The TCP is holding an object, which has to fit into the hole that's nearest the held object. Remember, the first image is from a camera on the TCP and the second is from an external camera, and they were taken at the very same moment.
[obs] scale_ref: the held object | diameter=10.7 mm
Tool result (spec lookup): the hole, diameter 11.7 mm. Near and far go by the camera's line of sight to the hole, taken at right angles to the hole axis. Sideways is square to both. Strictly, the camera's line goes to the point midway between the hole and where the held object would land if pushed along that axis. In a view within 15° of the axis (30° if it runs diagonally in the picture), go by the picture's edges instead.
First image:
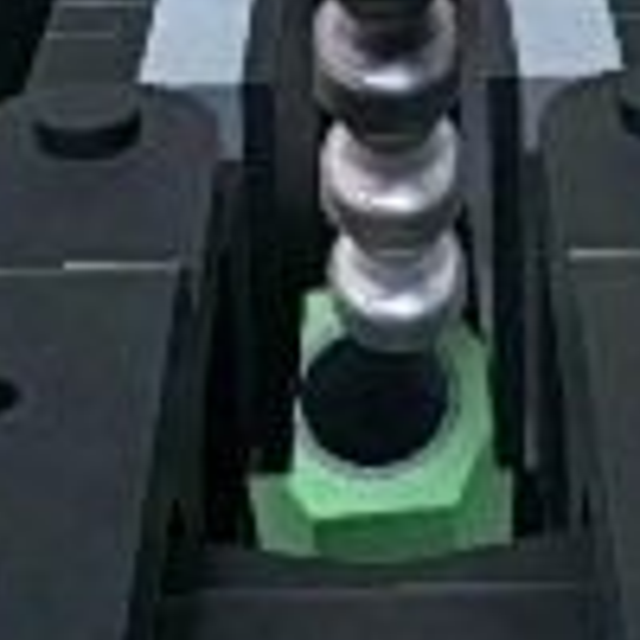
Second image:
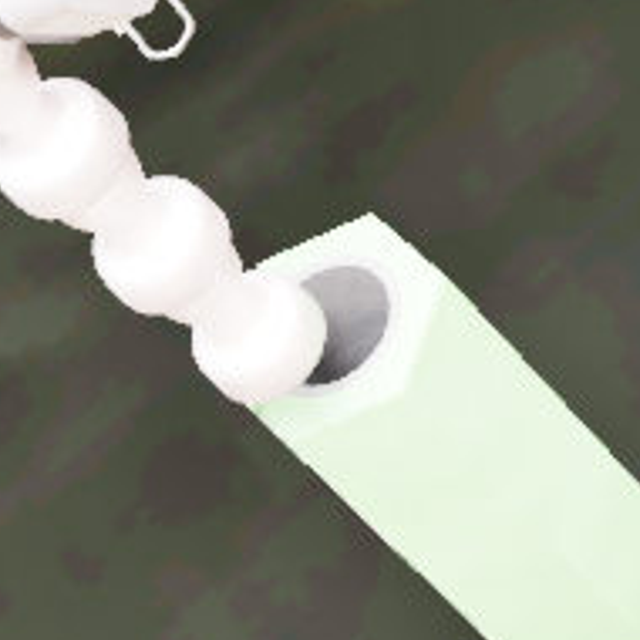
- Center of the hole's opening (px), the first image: [374, 396]
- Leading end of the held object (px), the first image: [398, 291]
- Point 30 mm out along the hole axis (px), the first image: [357, 212]
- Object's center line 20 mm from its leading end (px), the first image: [392, 159]
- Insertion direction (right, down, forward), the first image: [0.02, 0.62, 0.79]
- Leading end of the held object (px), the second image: [271, 348]
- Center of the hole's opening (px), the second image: [328, 325]
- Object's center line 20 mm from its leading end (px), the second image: [148, 233]
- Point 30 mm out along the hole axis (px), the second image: [150, 143]
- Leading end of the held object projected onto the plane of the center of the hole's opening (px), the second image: [310, 387]
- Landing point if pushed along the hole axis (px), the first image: [401, 330]

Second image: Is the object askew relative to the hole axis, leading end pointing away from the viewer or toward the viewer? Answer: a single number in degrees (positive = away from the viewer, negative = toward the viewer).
1

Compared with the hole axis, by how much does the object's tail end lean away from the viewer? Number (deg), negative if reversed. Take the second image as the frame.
-1

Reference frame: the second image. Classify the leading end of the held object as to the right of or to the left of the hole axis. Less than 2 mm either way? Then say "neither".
Left

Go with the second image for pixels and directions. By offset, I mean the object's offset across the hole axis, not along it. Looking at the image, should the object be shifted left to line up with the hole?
No

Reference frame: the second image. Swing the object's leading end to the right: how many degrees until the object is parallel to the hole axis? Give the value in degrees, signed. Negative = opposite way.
-1

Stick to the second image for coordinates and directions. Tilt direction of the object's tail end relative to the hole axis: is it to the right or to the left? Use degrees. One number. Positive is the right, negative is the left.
-1

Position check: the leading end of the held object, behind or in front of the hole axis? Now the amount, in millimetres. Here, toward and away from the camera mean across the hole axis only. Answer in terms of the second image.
In front, 3.5 mm

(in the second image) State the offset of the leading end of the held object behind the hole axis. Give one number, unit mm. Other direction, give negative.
-3.5

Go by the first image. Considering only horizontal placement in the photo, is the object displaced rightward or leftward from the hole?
It's displaced rightward.

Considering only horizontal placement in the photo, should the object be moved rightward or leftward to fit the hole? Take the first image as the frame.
It should be moved leftward.
